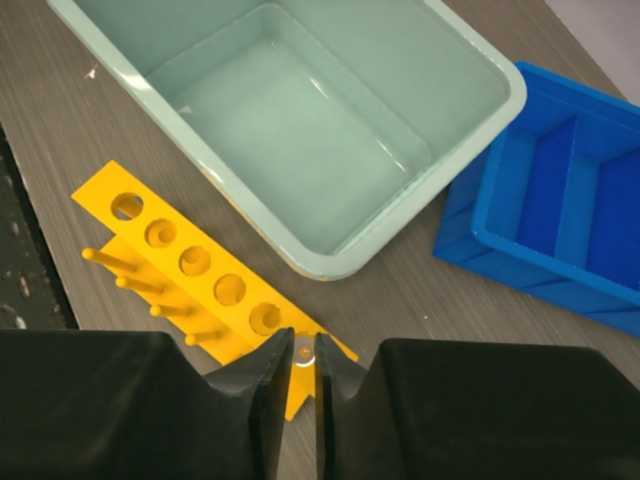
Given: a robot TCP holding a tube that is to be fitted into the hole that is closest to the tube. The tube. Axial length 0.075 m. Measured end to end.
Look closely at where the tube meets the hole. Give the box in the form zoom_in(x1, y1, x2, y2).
zoom_in(240, 310, 340, 410)
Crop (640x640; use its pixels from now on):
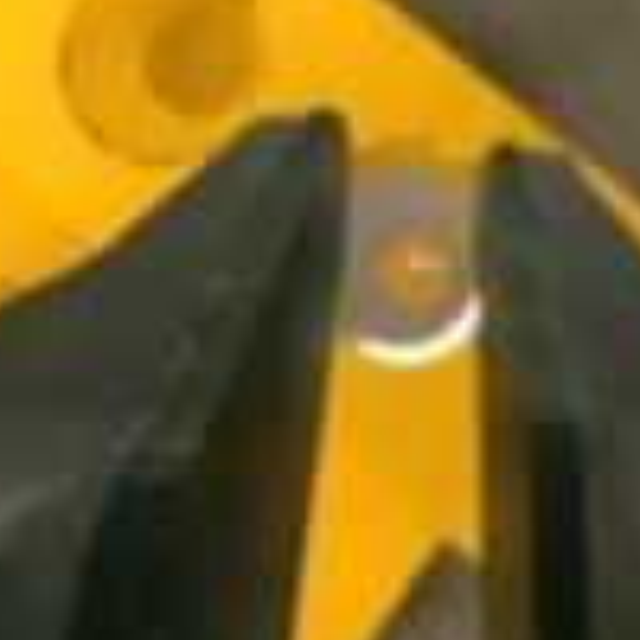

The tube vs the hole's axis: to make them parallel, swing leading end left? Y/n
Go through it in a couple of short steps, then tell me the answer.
Leading end at (419, 267)
50 mm back along its center line: (410, 265)
If it were straight, that would be at (459, 324)
The difference has a component of 48.7 px left
At about 12.9 px/mm, that's 48.7 / 12.9 = 3.8 mm
Its tail end leans asin(3.8 / 50) = 4° that way, so its leading end points right
=> Yes
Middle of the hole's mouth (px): (399, 246)
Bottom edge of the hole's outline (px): (397, 356)
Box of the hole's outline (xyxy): [295, 139, 501, 356]
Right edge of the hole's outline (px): (502, 245)

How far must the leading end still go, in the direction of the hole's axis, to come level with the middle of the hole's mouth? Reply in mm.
Can't tell exactly from nearly end-on: roughly 3 to 26 mm. A look from the side would settle it.
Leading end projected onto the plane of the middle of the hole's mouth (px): (414, 260)
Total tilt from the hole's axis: 7 degrees
